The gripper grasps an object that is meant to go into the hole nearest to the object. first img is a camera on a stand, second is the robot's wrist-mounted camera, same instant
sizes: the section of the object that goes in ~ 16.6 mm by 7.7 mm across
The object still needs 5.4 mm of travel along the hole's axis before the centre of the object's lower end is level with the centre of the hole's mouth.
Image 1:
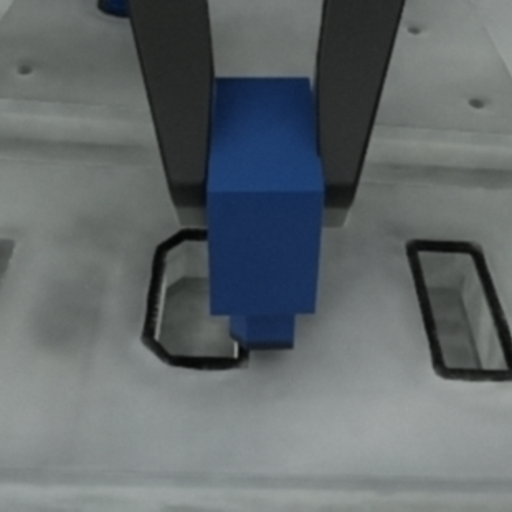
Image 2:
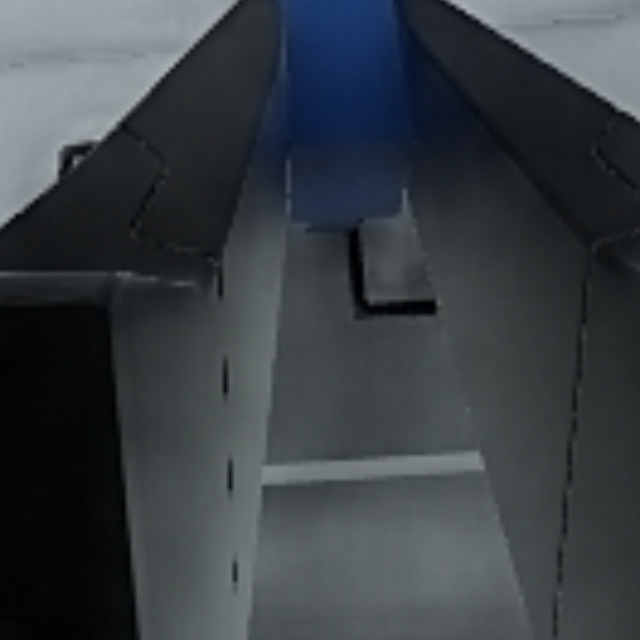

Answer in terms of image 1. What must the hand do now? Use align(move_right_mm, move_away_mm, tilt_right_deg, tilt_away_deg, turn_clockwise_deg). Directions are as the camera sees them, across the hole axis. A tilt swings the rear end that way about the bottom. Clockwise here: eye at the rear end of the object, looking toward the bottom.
align(-8.0, 4.2, 5, -1, 1)
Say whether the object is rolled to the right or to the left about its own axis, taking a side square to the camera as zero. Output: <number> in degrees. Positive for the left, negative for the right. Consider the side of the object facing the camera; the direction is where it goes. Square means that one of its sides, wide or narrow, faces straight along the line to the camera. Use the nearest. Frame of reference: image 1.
-1.8
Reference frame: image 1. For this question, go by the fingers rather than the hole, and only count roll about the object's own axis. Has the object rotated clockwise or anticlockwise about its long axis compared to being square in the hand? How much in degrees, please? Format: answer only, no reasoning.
anticlockwise, 1.3°
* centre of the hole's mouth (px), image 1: (200, 291)
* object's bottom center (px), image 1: (260, 294)
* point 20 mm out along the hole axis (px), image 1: (209, 181)
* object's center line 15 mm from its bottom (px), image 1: (262, 207)
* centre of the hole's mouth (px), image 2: (403, 212)
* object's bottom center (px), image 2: (333, 160)
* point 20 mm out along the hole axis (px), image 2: (403, 134)
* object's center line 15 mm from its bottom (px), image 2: (337, 99)
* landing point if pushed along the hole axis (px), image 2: (335, 179)
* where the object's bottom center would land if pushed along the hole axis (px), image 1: (256, 322)
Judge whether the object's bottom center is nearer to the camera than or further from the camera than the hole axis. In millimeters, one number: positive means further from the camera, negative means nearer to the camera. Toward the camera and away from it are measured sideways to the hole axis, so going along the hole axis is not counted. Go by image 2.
+4.2
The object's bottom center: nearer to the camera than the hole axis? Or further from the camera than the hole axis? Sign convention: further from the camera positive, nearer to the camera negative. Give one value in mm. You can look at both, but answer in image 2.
+4.2
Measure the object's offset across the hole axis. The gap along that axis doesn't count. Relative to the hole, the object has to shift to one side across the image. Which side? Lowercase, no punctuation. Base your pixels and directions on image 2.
right
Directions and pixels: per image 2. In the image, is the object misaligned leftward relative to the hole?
Yes
